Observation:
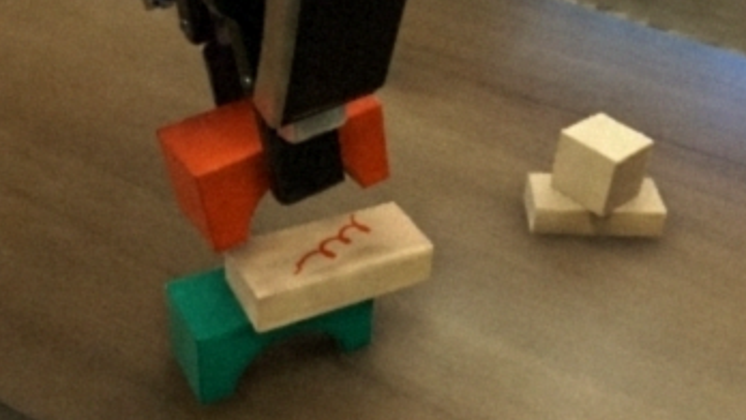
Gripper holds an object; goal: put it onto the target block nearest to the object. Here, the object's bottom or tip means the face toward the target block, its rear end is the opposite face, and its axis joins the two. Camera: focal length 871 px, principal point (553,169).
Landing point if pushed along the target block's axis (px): (286,223)
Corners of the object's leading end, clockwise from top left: (177,206), (345,138), (391,178), (217,256)
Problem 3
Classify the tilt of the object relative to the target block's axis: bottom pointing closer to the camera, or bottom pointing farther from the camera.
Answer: Farther
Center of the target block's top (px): (332,244)
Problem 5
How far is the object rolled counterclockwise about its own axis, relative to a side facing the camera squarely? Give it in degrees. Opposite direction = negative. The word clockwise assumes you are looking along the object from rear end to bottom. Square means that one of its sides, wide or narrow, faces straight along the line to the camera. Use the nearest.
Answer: 20
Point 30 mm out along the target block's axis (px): (335,167)
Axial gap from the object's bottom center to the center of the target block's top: 12.9 mm
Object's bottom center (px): (287,191)
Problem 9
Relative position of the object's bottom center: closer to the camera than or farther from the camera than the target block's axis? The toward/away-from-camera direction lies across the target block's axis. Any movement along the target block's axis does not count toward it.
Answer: Farther
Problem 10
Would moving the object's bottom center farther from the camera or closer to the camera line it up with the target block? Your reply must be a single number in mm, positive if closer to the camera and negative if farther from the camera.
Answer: 11.2
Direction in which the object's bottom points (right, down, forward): [-0.02, 0.80, 0.60]
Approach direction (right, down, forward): [-0.16, 0.84, 0.52]
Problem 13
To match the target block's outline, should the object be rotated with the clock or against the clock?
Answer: with
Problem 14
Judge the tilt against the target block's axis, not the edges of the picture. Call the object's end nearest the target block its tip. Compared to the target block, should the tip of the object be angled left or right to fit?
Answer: Left.
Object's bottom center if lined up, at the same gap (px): (333,212)
